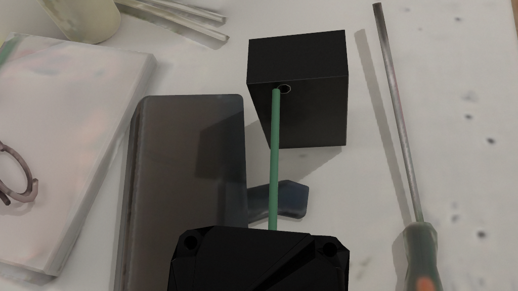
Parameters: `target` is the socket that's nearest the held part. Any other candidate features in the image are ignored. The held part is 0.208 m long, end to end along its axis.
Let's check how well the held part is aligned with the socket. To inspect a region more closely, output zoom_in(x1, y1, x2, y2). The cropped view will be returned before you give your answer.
zoom_in(250, 50, 350, 150)
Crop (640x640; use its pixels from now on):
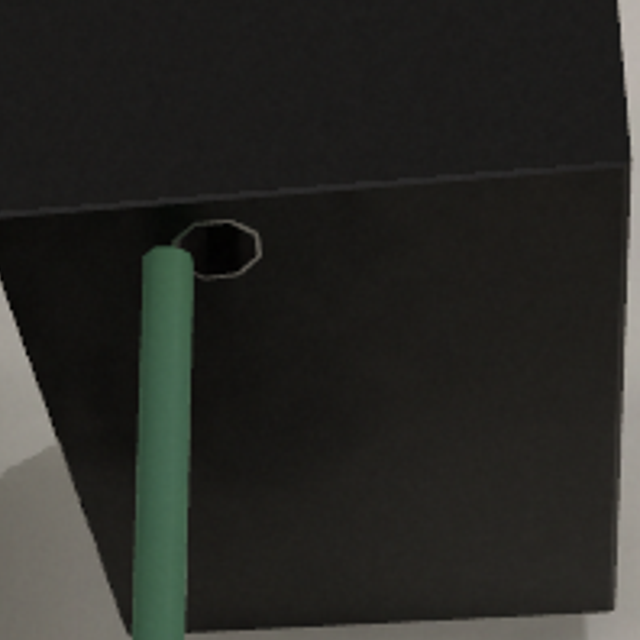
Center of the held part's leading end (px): (169, 259)
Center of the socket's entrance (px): (217, 250)
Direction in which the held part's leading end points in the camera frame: [0.04, -0.93, 0.36]
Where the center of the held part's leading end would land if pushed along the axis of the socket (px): (169, 237)
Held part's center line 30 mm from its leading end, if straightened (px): (163, 549)

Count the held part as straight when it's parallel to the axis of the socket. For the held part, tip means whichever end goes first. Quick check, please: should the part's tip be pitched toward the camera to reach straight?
No

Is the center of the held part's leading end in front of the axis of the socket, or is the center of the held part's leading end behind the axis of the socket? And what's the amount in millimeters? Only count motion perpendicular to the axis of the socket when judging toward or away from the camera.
In front, 2 mm

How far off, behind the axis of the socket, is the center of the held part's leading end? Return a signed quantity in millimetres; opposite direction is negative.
-2

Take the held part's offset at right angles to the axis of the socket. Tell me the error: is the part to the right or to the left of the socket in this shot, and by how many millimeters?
To the left, 4 millimeters
